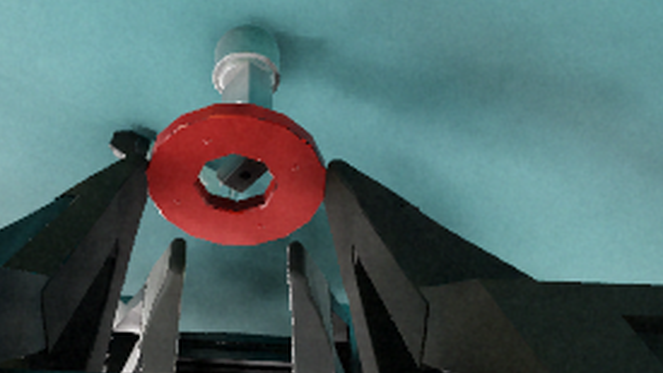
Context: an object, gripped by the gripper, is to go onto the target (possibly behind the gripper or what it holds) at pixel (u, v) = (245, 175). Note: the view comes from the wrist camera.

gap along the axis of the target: 4.9 mm
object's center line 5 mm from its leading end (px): (235, 185)
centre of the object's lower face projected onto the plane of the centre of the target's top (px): (236, 155)

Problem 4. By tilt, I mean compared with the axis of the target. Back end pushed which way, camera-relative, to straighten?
Away from the camera.

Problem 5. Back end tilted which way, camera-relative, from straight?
Toward the camera.
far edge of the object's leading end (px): (234, 230)

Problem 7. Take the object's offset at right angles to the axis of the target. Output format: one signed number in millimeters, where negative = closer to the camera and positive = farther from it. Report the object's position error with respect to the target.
-7.2

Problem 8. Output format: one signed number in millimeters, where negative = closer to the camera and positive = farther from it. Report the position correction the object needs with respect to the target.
7.2
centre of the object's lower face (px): (235, 170)
